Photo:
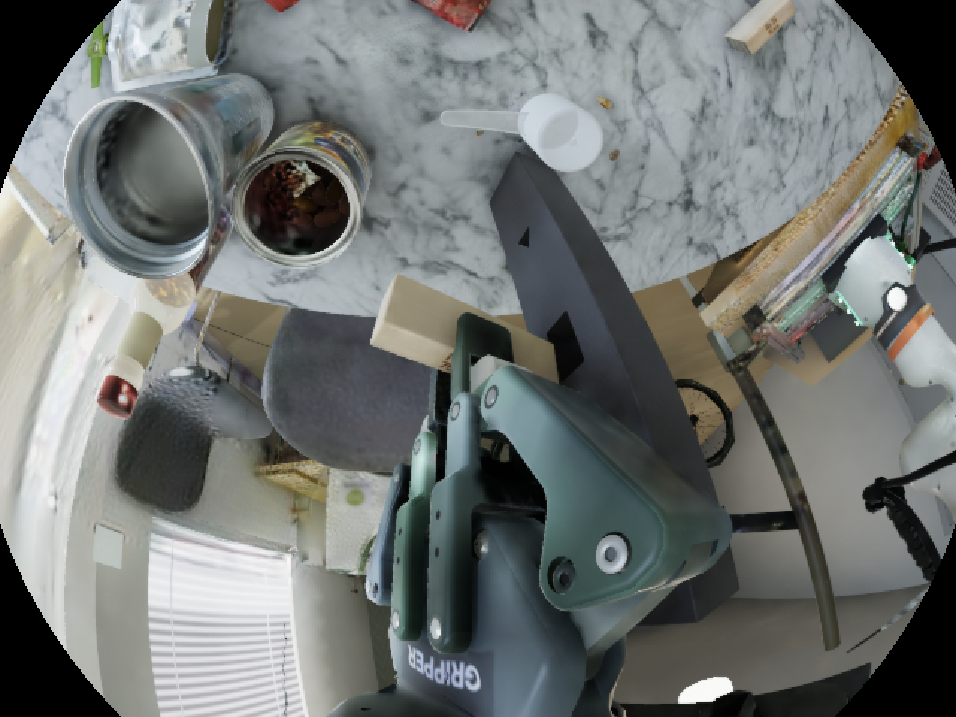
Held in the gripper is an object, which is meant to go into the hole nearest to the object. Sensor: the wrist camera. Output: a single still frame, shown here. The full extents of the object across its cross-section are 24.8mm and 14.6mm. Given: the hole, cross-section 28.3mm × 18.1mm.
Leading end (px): [546, 374]
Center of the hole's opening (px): [564, 345]
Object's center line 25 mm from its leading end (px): [499, 354]
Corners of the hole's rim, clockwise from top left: [566, 309], [584, 360], [561, 383], [546, 333]
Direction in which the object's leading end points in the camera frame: [0.85, 0.34, 0.40]
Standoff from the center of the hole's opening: 8.3 mm
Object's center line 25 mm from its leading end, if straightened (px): [495, 368]
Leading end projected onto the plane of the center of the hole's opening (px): [561, 376]

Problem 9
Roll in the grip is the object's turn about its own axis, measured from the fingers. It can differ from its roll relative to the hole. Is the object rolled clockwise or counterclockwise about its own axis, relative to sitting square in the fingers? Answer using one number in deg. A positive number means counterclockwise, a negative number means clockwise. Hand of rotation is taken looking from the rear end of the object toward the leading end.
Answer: -3.7

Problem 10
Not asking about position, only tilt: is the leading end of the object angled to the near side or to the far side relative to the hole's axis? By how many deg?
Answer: 1.2° to the far side

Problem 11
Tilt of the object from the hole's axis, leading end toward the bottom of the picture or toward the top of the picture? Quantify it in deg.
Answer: 13.2° down

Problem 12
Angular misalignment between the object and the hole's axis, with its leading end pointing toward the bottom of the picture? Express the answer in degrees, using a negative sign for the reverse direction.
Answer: +13.2
